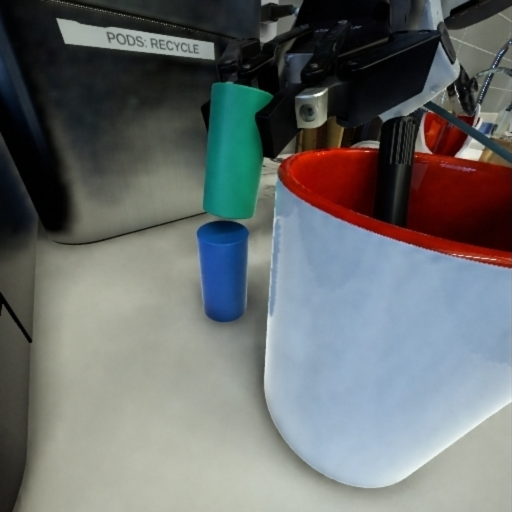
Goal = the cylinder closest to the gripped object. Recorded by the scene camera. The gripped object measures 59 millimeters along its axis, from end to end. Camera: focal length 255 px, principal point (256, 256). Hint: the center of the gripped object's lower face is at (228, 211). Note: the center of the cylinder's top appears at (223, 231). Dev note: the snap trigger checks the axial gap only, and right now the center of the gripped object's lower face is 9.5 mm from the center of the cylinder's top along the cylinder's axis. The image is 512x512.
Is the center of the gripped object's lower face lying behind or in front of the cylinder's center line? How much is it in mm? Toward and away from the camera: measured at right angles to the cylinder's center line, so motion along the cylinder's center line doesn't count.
Behind, 5.9 mm

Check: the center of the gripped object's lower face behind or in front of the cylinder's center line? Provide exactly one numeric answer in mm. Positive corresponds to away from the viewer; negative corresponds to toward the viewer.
5.9

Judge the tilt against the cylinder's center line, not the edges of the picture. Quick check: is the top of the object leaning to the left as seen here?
No.

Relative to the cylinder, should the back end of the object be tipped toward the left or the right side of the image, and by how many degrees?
Toward the left side, 7.3 degrees

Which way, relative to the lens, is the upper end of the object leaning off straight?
Away from the lens

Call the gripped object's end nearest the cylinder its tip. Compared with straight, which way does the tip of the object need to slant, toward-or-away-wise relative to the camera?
Away from the camera
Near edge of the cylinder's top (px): (223, 244)
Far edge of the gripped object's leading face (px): (228, 204)
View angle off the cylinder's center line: 62.1 deg
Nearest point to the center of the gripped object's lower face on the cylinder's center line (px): (222, 215)
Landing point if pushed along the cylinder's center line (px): (228, 226)
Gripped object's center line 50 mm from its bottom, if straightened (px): (228, 110)
